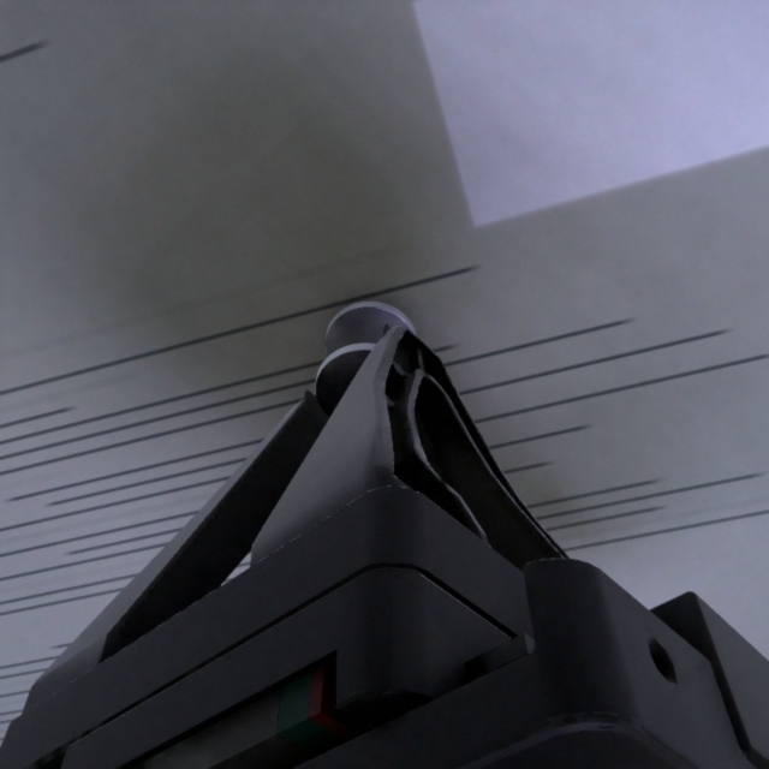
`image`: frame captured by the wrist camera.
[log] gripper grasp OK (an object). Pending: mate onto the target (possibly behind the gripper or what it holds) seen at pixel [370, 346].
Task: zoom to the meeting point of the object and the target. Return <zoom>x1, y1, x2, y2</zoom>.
<zoom>240, 250, 490, 500</zoom>
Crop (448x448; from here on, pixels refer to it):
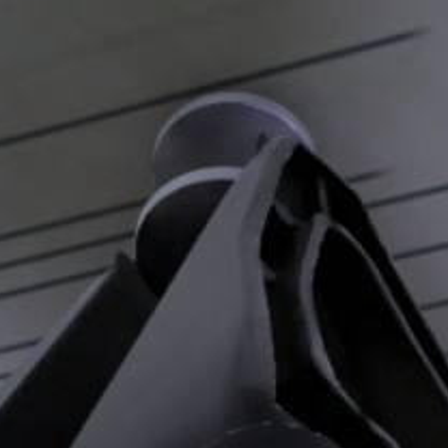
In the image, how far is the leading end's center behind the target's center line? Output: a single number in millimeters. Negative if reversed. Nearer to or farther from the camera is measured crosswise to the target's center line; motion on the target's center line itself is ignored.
-3.2
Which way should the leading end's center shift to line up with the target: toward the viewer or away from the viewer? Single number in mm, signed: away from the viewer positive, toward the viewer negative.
3.2
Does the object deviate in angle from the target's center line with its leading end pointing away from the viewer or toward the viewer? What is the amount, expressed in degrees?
Toward, 1°
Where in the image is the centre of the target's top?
(233, 172)
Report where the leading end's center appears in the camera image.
(227, 237)
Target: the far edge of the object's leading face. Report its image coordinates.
(221, 308)
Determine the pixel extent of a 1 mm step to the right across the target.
8.3
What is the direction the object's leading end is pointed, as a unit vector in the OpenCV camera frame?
[0.03, -0.59, 0.81]
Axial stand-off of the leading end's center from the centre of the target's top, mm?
18.2 mm
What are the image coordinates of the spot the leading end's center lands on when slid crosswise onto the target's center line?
(226, 261)
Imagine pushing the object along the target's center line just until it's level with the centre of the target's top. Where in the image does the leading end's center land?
(235, 150)
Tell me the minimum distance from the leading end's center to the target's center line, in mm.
3.2 mm
